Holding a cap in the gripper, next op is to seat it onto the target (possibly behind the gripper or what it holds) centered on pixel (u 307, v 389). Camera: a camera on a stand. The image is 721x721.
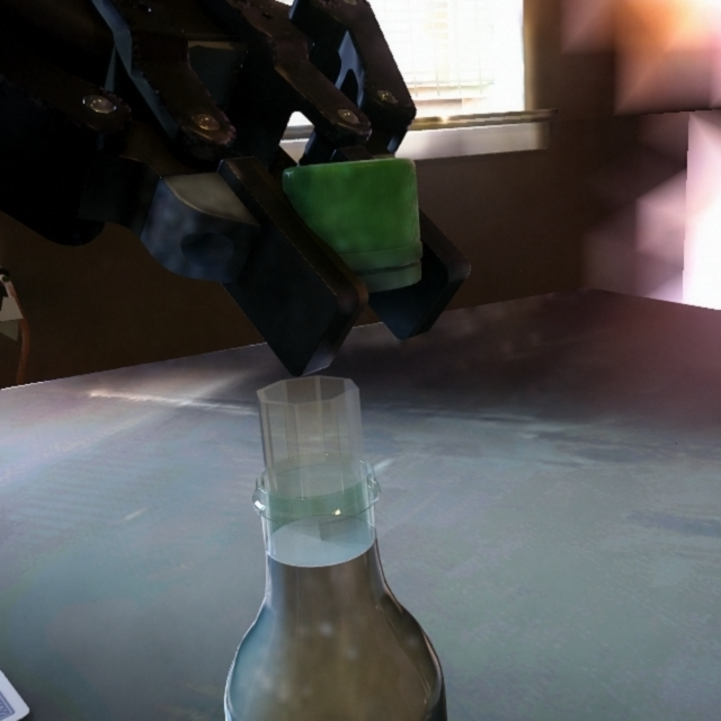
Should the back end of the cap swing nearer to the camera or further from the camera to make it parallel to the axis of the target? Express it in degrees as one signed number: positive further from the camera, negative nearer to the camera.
0
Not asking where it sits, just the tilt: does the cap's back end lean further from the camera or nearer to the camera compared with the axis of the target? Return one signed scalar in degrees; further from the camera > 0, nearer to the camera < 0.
0
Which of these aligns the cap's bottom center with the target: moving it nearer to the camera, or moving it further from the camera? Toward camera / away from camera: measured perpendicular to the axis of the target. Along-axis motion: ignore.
Nearer
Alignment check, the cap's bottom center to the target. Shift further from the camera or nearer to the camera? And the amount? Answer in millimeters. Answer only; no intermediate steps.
Nearer, 3.2 mm
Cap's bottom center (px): [357, 283]
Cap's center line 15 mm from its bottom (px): [351, 205]
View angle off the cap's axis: 81°
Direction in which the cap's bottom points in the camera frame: [0.08, 0.96, 0.26]
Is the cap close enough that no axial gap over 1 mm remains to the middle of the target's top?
No
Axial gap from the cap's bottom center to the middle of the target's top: 19.7 mm
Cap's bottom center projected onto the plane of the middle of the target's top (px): [364, 380]
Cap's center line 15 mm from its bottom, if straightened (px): [351, 205]
